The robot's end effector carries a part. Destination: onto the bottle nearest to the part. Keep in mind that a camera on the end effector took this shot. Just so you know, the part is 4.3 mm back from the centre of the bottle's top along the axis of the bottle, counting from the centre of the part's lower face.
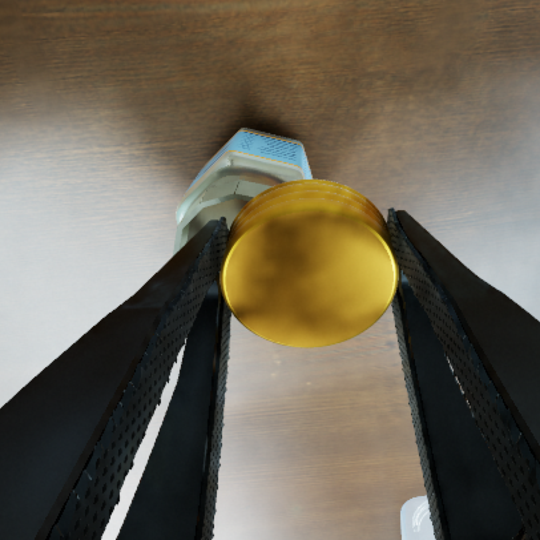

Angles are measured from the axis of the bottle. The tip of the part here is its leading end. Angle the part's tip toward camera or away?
away
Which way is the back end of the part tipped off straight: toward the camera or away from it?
The back end is tipped away from the camera.
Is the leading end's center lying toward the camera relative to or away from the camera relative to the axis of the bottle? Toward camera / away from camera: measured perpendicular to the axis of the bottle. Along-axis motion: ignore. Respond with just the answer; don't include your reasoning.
toward
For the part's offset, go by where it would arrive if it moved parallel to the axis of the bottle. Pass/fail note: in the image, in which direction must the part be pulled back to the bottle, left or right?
Left
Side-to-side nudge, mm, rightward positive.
-17.3 mm
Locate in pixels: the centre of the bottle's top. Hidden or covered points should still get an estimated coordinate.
[240, 254]
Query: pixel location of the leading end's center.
[309, 251]
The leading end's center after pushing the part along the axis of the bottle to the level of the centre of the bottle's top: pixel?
[309, 241]
